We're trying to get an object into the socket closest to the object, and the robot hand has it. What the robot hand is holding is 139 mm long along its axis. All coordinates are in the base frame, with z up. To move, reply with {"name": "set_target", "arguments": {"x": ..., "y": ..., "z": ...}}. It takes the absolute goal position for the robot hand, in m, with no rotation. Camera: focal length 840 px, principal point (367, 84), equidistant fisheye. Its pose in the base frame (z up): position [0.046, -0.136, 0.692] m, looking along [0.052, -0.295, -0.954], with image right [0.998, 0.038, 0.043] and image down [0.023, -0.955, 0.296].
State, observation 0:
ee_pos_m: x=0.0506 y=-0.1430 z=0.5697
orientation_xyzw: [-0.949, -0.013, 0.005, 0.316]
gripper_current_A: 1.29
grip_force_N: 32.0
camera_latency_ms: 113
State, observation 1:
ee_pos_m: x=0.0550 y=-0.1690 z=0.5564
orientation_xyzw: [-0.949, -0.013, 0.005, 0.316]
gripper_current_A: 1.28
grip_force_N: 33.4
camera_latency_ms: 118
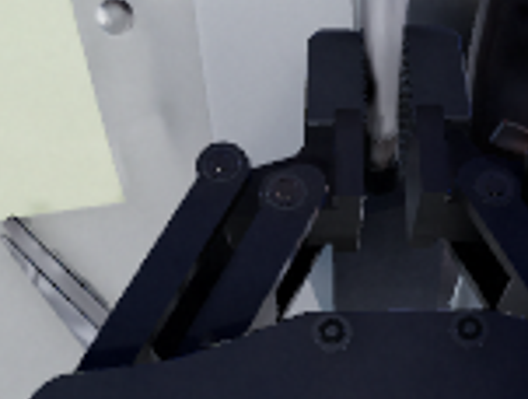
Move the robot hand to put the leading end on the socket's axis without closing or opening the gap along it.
{"name": "set_target", "arguments": {"x": 0.0557, "y": -0.1679, "z": 0.5536}}
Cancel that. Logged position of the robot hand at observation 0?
x=0.0506 y=-0.1430 z=0.5697
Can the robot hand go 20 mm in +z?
{"name": "set_target", "arguments": {"x": 0.0550, "y": -0.1690, "z": 0.5764}}
